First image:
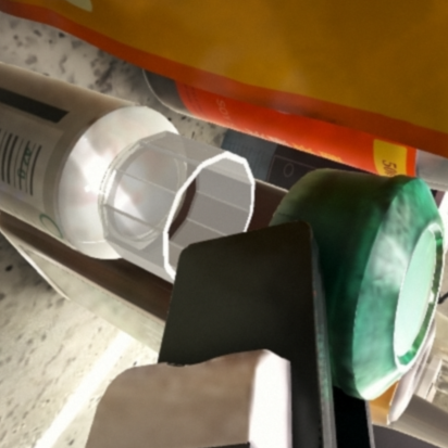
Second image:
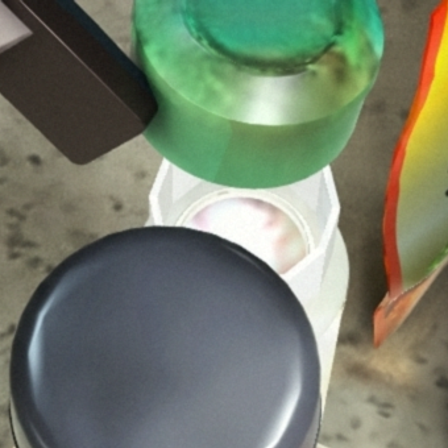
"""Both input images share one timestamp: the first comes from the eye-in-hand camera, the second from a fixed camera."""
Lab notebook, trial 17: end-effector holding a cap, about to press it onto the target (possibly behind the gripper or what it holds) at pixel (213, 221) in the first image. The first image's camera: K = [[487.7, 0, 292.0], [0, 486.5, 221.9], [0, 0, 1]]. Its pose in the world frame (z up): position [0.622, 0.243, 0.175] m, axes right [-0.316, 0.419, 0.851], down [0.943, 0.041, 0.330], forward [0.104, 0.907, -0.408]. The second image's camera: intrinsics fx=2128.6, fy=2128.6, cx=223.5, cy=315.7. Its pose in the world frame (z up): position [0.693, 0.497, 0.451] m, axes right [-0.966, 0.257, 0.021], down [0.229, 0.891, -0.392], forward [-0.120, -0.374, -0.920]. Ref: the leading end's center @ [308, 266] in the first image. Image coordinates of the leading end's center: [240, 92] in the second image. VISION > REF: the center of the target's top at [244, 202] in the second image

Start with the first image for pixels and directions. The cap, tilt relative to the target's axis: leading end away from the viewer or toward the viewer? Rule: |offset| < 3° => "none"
away
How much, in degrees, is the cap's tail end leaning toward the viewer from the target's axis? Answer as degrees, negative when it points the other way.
6.6
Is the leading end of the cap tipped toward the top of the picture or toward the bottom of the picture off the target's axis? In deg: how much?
down, 8.3°
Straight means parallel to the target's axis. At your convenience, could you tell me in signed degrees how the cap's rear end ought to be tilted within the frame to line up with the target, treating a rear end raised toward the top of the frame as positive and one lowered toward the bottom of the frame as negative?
-8.3°
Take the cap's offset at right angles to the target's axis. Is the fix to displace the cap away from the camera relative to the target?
Yes
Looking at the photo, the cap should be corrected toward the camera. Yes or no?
No
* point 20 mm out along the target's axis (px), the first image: [285, 252]
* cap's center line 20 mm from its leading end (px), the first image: [406, 289]
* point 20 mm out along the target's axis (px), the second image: [247, 150]
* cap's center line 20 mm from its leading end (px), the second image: [261, 17]
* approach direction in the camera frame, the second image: [-0.02, 0.39, 0.92]
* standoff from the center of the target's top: 28 mm
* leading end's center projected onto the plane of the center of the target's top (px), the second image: [236, 170]
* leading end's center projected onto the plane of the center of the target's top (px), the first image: [197, 219]
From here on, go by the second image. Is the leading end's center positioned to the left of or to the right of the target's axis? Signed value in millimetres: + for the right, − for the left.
-2
